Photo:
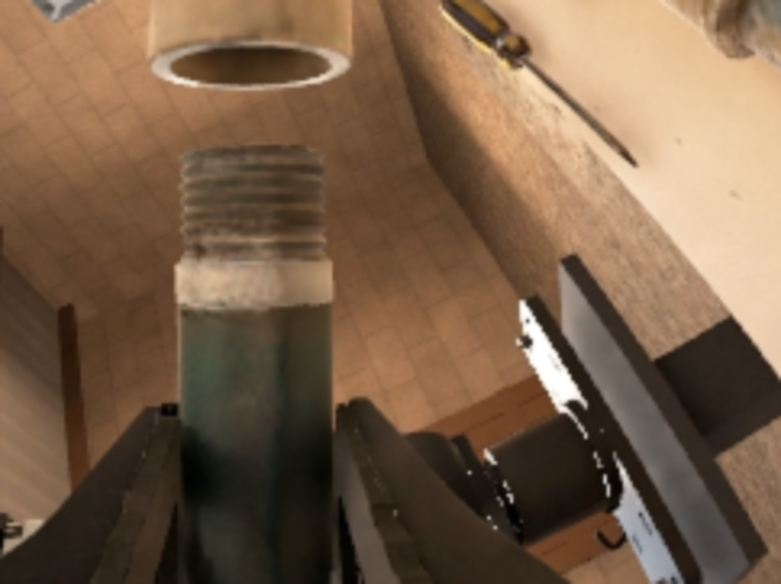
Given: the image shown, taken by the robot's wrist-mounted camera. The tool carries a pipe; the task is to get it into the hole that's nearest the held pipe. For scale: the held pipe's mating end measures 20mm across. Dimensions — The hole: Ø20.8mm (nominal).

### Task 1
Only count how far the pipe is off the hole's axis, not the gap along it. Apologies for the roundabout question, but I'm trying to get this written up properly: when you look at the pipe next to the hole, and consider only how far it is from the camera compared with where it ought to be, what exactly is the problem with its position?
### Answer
It's too far from the camera
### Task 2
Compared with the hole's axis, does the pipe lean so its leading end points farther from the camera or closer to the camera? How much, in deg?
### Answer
farther, 0.9°
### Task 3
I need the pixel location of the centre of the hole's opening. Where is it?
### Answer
[250, 68]
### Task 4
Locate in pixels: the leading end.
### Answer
[252, 155]
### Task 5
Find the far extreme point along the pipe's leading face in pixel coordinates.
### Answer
[252, 164]
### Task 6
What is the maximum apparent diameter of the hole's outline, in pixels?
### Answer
157 px
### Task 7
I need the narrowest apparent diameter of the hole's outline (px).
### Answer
38 px
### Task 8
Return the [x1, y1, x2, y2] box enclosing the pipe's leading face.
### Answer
[178, 144, 325, 164]
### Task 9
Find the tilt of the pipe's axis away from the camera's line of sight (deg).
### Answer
81.9°
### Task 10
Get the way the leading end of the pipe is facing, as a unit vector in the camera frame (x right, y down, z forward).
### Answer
[-0.02, -1.00, 0.01]
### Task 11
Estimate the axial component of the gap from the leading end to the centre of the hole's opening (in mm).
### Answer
11.4 mm
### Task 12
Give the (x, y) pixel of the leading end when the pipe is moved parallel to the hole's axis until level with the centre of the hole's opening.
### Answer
[250, 74]
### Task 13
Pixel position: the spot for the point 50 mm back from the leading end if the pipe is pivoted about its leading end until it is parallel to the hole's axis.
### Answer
[255, 510]
